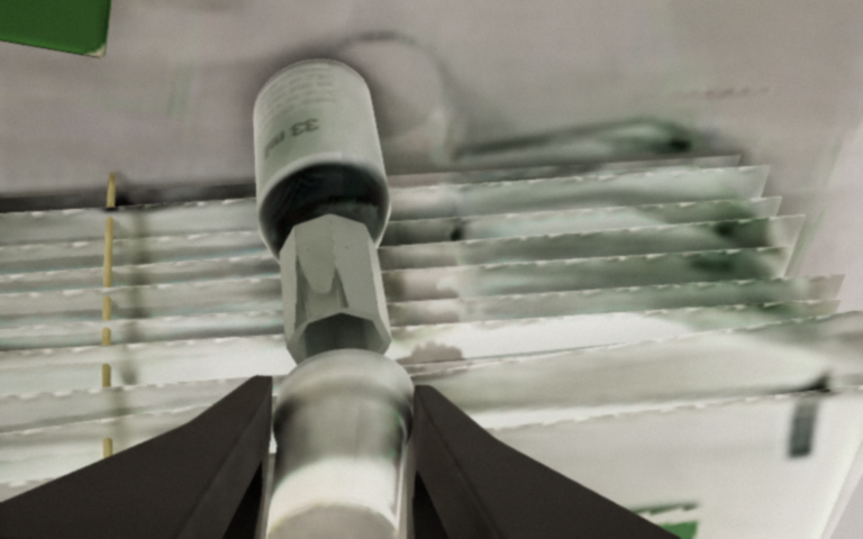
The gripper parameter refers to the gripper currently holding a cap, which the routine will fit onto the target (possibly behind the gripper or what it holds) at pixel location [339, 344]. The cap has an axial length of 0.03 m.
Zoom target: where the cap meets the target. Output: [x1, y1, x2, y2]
[110, 159, 490, 539]
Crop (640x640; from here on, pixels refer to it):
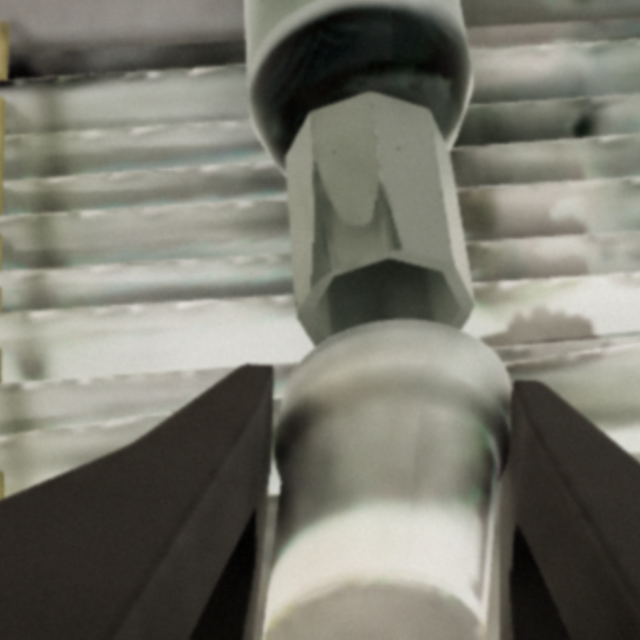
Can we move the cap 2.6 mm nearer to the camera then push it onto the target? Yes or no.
No. Swing the cap's back end 9° to the right and 6° further from the camera, pivoting on its leading end. Then make that move, and slide it straight on.
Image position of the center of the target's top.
[386, 311]
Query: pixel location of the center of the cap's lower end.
[397, 396]
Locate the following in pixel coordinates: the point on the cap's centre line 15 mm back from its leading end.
[386, 515]
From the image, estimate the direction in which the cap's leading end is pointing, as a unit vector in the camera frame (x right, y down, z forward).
[0.00, -0.60, 0.80]
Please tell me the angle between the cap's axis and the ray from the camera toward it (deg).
44
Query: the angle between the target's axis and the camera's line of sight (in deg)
47
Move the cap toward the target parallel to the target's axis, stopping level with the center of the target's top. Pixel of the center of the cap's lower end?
[388, 329]
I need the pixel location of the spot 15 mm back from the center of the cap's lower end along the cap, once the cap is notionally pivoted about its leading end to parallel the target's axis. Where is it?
[414, 524]
